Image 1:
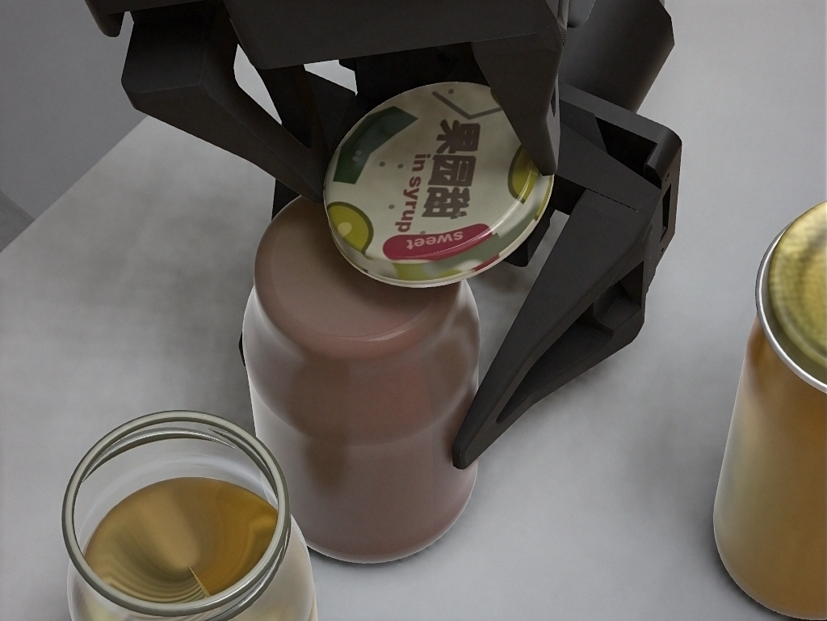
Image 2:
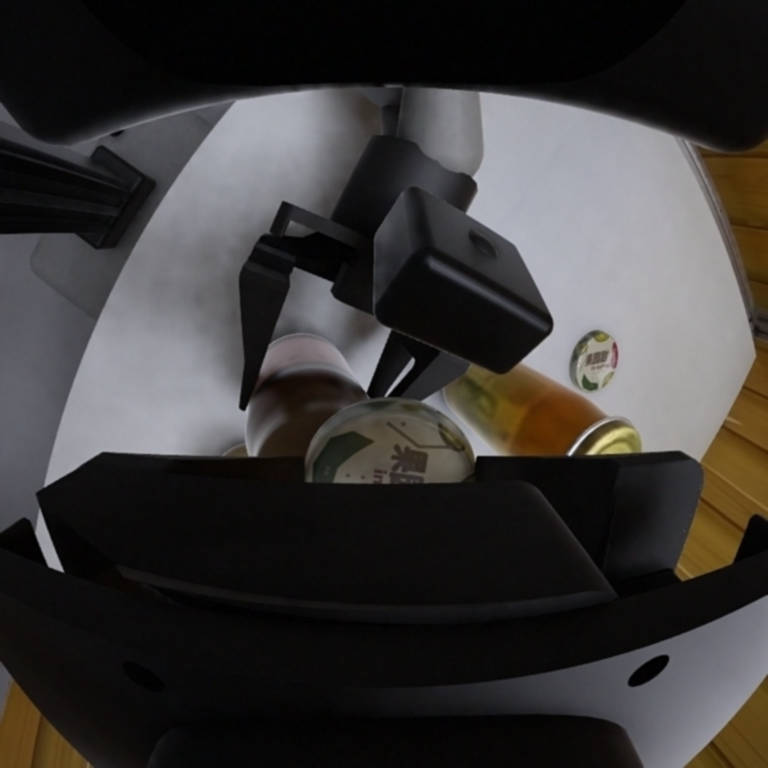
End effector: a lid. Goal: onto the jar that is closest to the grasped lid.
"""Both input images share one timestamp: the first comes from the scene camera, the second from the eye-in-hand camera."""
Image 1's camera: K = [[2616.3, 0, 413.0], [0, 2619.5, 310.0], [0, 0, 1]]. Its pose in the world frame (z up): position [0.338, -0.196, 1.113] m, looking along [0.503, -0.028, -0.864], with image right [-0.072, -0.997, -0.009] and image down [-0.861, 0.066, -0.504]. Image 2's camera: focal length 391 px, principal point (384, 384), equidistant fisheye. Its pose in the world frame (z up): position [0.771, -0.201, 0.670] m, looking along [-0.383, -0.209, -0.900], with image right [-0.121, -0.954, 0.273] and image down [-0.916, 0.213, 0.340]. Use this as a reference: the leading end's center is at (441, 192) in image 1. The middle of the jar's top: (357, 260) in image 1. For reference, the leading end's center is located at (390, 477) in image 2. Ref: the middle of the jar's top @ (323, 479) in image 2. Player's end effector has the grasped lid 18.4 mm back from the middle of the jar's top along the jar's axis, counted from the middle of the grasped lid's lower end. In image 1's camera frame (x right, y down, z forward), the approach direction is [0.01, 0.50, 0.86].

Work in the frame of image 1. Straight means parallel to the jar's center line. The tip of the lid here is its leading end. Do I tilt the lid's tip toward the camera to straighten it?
No.
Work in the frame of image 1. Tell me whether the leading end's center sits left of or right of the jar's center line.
right
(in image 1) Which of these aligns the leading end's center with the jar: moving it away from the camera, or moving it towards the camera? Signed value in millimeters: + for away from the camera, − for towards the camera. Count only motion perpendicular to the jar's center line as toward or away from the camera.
-8.0
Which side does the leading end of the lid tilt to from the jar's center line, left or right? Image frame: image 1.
right
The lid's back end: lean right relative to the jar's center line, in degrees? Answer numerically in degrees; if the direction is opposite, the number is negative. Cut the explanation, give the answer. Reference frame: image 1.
-16
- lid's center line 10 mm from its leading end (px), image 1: (429, 168)
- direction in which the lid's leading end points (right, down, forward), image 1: [0.29, 0.56, 0.78]
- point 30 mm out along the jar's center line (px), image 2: (337, 530)
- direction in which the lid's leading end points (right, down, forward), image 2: [0.01, -0.29, 0.96]
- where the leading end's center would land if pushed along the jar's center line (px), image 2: (376, 451)
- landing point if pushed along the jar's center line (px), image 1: (441, 231)
